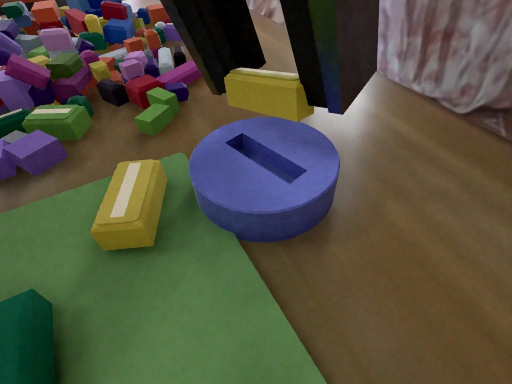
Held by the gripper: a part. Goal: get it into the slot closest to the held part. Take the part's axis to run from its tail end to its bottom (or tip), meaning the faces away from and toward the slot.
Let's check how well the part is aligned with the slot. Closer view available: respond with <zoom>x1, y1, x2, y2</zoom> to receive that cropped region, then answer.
<zoom>190, 20, 390, 220</zoom>
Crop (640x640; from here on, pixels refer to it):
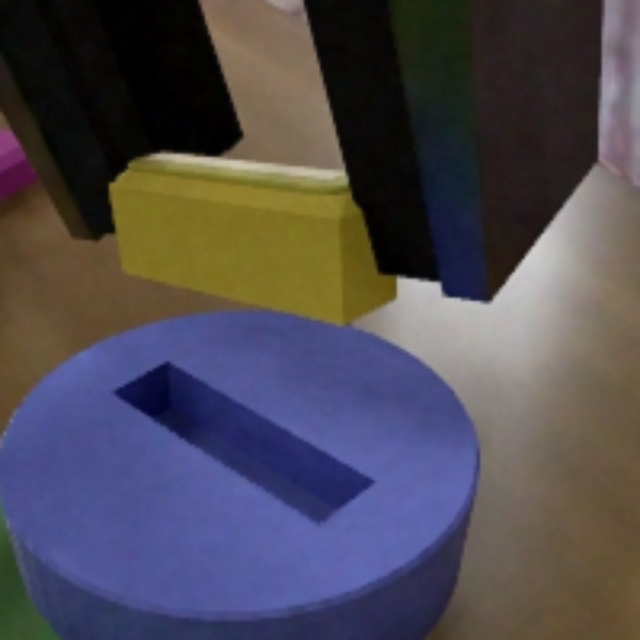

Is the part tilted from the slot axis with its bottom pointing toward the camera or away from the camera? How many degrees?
toward, 11 degrees

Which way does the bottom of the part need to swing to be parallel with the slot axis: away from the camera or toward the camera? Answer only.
away

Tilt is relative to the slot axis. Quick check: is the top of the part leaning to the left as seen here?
Yes.

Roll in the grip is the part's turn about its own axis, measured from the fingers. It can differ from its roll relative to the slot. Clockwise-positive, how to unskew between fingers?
-4°

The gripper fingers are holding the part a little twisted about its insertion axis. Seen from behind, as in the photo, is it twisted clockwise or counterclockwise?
Clockwise

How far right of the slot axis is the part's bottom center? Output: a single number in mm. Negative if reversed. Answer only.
1.9

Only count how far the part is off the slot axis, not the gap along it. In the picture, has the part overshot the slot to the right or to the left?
It has overshot to the right.

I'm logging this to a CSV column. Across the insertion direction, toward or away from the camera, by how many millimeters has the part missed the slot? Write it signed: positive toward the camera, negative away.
-5.0
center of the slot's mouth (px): (234, 434)
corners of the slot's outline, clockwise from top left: (110, 392), (167, 361), (376, 481), (318, 524)
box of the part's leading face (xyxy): [123, 252, 396, 326]
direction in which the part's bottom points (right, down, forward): [0.11, 0.82, 0.56]
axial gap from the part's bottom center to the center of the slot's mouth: 15.6 mm
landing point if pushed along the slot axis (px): (250, 406)
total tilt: 11 degrees
